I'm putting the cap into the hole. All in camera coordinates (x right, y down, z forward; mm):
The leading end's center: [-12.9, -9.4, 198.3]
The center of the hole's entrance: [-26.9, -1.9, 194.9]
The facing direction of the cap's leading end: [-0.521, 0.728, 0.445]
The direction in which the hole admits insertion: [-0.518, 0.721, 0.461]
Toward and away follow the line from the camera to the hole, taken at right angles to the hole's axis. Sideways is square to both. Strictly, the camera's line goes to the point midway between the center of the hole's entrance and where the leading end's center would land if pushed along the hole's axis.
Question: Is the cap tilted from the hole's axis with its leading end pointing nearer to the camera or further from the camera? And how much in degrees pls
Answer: 1 degree nearer
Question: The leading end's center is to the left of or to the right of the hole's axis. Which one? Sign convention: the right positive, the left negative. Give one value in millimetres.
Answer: 8.0
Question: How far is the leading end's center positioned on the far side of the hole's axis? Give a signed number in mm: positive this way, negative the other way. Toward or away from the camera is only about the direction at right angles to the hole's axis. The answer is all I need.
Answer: 8.7
